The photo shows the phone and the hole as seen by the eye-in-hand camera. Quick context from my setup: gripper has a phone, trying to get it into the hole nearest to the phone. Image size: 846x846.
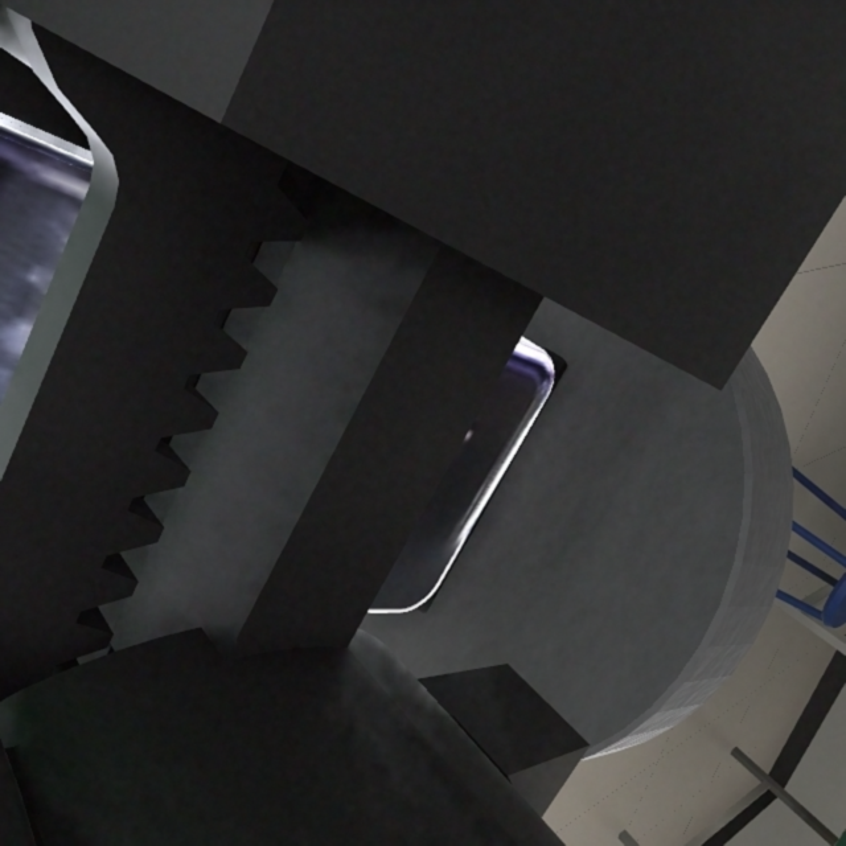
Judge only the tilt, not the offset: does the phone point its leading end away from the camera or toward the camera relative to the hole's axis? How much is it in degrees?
0 degrees
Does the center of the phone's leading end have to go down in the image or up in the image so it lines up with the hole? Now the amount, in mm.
Up, 0.1 mm
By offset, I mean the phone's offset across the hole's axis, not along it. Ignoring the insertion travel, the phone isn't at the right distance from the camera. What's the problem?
It's too close to the camera.
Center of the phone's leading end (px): [480, 482]
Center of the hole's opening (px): [478, 481]
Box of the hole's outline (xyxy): [397, 340, 569, 616]
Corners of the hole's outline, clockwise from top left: [534, 340], [569, 362], [424, 616], [397, 586]
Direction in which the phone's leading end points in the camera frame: [0.68, 0.17, 0.71]
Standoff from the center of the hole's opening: 1.9 mm
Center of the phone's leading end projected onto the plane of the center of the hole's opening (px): [484, 483]
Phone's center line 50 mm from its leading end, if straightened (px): [338, 455]
